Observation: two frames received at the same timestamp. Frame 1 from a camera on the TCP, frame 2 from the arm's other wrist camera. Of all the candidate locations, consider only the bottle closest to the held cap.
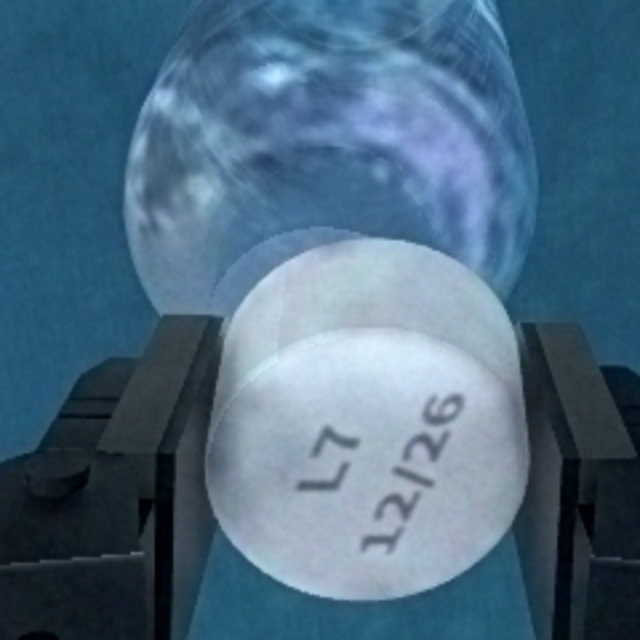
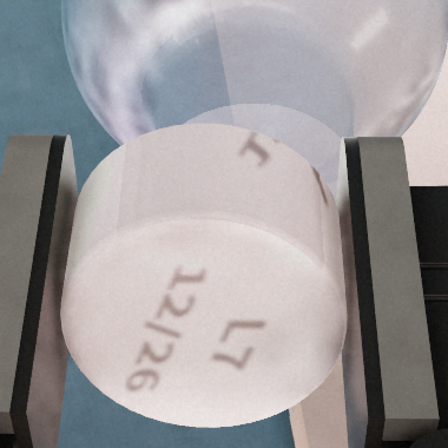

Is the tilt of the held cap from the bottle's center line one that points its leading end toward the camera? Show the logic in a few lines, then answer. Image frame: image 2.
If it were straight, the held cap would be seen about 44° from end-on
It's seen about 40° from end-on
Its rear end leans 44 - 40 = 4° toward the camera, so its leading end points away from the camera
Answer: no
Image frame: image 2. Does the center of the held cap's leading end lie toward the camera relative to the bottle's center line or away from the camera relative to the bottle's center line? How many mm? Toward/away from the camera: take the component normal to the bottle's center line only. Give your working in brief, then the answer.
Image 2: leading end at (206, 230), bottle at (254, 184)
Image 1: leading end at (371, 368), bottle at (321, 333)
Let g be the gap along the axis, d the offset away from image 2's camera, and s the offset to the right in image 2
s ≈ -5.6 mm
In image 2 it looks 5.6 mm out along the axis: 0.67 g + 0.74 d + 0.02 s = 5.6
In image 1 it looks 3.5 mm out along the axis: 0.49 g - 0.87 d + 0.01 s = 3.5
Solving: g = 8.0 mm, d = 0.4 mm
Answer: away, 0.4 mm
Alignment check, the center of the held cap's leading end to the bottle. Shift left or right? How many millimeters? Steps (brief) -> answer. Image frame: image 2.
Leading end at (206, 230), bottle at (254, 184)
Gap along the axis ≈ 8.1 mm
Pushed straight on, it lands at (209, 185)
Its miss has a component of 44.9 px left
Scale that way ≈ 7.97 px/mm
Offset = 44.9 / 7.97 = 5.6 mm
Answer: right, 5.6 mm
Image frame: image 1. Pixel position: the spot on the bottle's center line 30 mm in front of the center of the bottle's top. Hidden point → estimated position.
(310, 494)
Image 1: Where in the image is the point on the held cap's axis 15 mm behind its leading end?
(369, 457)
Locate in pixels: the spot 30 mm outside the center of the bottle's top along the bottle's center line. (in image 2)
(251, 373)
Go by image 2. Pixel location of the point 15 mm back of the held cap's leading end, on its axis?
(202, 318)
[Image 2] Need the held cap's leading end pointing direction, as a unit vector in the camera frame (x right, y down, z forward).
[0.05, -0.50, 0.86]
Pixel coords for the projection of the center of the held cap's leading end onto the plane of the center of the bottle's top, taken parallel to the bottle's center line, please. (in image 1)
(371, 331)
